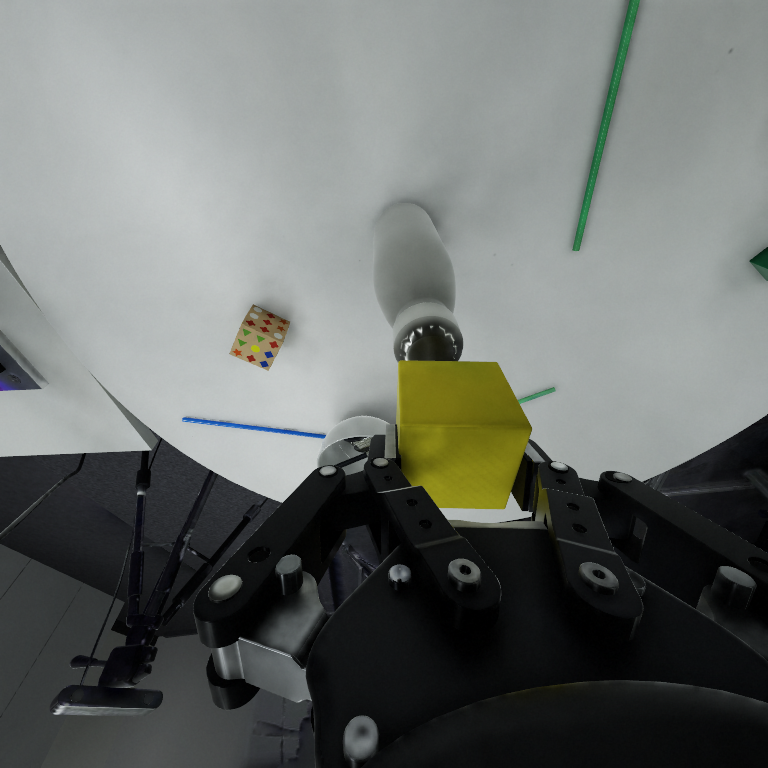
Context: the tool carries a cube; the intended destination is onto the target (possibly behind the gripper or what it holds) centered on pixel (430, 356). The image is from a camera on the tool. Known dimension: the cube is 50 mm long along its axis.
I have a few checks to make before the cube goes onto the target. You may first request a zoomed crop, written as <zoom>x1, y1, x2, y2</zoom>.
<zoom>310, 280, 540, 510</zoom>
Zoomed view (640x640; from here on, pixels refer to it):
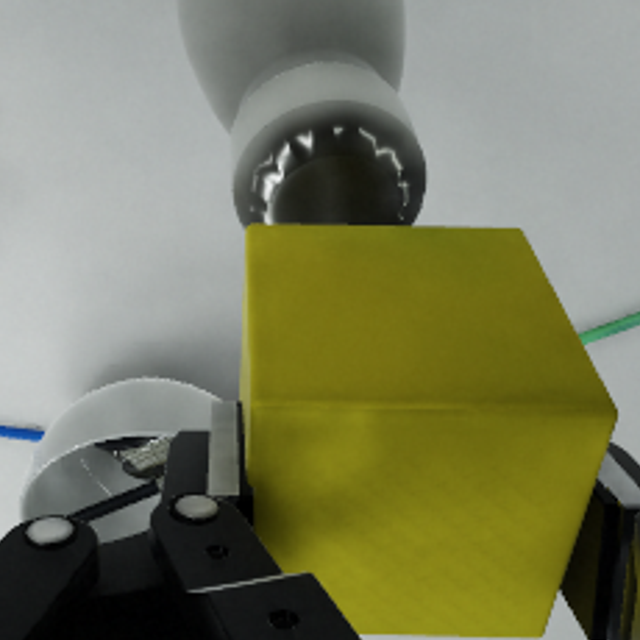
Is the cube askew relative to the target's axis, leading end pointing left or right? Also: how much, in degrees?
right, 0.6°
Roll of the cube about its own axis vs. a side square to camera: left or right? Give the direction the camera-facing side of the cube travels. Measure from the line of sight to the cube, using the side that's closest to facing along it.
right
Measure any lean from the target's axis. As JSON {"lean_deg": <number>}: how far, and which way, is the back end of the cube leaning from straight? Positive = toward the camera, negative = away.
{"lean_deg": 6.6}
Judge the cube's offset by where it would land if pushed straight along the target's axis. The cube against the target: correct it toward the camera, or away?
toward the camera
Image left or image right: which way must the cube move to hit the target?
Image left
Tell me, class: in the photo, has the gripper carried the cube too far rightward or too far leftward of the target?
It has carried it too far rightward.
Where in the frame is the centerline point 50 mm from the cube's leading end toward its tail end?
[412, 533]
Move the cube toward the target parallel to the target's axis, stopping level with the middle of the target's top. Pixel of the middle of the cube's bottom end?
[347, 237]
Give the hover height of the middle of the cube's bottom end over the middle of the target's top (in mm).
31.2 mm
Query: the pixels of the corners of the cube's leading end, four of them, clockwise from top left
[245, 220], [523, 224], [476, 431], [238, 426]
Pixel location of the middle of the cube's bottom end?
[369, 333]
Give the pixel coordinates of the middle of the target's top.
[334, 212]
